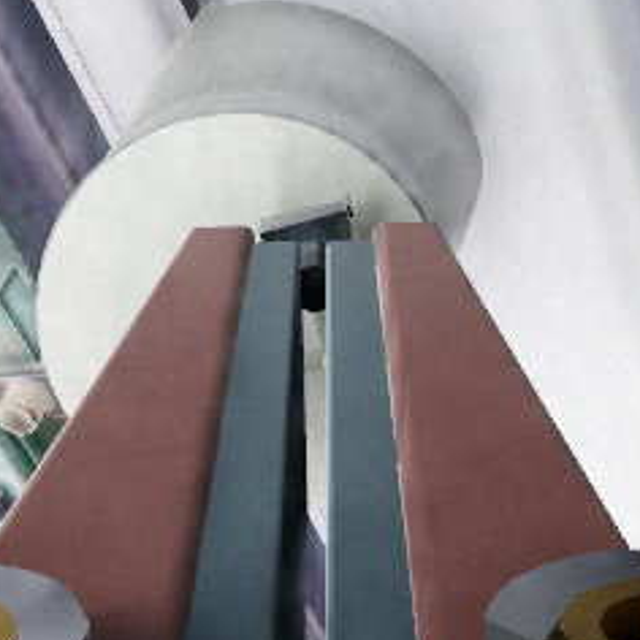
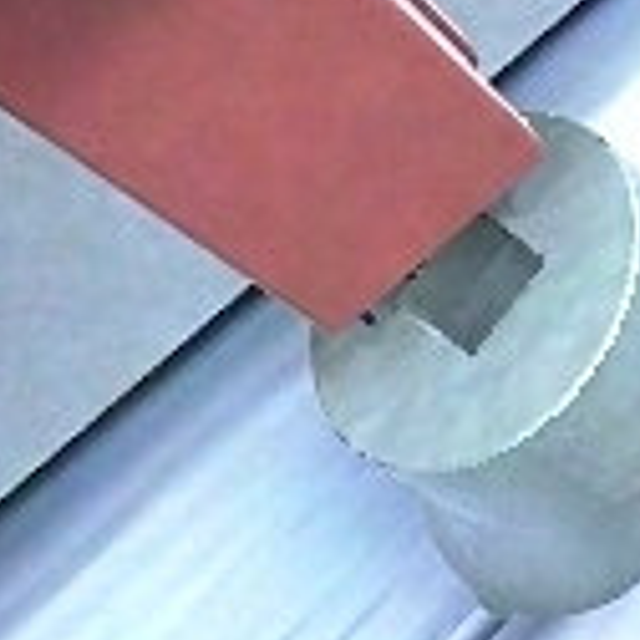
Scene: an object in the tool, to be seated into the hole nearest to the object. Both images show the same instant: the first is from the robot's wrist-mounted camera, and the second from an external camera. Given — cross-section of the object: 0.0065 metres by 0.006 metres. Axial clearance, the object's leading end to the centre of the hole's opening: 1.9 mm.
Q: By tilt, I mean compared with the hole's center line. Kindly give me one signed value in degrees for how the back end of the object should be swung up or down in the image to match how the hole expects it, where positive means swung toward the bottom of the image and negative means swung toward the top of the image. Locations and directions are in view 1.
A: -6°

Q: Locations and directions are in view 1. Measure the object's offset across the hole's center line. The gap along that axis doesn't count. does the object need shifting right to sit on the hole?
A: no

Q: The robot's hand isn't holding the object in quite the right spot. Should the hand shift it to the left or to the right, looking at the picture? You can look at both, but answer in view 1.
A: It should shift it to the left.

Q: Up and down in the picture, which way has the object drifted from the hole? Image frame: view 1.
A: Up

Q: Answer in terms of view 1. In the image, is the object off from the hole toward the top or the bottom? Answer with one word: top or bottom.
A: top
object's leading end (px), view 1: [315, 241]
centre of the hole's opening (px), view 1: [243, 322]
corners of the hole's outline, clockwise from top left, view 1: [157, 275], [294, 241], [327, 368], [194, 400]
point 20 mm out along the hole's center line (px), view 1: [222, 400]
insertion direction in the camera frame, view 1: [0.02, -0.32, 0.95]
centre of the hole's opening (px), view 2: [470, 281]
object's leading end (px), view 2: [370, 282]
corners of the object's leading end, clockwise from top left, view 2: [371, 239], [417, 274], [370, 328], [324, 290]
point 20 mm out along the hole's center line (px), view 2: [323, 175]
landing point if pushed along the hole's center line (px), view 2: [384, 291]
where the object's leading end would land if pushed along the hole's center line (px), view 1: [315, 236]

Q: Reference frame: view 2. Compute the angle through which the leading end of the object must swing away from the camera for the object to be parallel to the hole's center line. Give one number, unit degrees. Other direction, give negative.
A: -1
